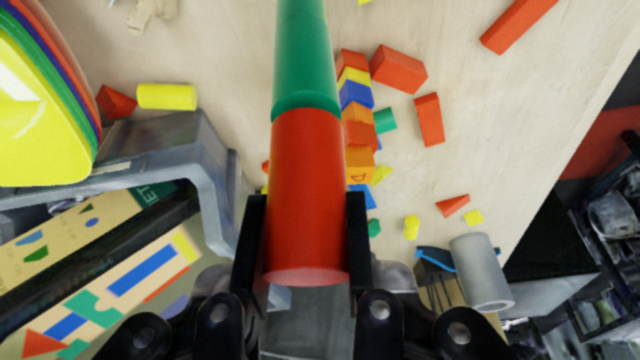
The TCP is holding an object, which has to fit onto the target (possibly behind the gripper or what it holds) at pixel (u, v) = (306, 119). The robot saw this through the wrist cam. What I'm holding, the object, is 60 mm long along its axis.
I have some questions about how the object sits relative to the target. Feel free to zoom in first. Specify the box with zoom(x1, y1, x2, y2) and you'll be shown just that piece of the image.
zoom(150, 0, 470, 320)
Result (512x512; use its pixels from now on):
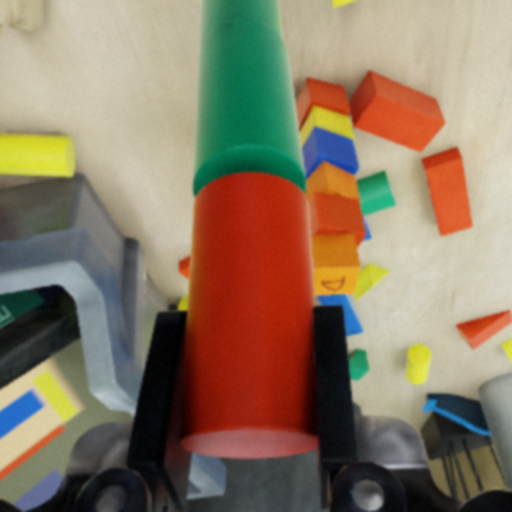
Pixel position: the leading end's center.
(251, 208)
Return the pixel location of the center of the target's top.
(250, 191)
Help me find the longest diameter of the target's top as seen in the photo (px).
114 px
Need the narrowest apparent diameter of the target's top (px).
83 px
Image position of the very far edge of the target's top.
(252, 230)
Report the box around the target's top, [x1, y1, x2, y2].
[192, 146, 306, 230]
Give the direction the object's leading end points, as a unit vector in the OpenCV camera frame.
[-0.02, -0.88, 0.47]
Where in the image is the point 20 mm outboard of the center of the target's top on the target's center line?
(253, 250)
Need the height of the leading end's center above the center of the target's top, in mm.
4.2 mm
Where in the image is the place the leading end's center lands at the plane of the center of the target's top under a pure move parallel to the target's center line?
(251, 196)
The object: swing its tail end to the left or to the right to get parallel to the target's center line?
Right
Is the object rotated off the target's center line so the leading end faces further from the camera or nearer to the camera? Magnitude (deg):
Nearer, 8.4°
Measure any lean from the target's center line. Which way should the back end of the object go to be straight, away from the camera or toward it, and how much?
Toward the camera, 8.4 degrees.
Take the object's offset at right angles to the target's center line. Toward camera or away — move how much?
1.8 mm toward the camera.
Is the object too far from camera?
Yes
